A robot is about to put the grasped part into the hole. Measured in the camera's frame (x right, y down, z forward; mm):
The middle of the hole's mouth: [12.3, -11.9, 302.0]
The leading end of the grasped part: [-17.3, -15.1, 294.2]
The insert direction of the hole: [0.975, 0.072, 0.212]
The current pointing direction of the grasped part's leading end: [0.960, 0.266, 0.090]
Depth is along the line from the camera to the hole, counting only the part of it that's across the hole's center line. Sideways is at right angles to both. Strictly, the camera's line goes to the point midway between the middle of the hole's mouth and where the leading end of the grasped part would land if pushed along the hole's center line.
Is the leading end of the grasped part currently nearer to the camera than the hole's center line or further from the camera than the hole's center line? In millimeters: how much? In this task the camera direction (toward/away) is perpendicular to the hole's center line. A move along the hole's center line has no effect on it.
1.3 mm nearer

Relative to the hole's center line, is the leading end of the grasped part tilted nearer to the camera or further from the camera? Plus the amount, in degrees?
7 deg nearer

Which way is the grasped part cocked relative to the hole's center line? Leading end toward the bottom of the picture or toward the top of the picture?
down

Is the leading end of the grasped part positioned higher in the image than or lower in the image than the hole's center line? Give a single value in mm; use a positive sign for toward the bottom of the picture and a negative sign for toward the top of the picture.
-1.0
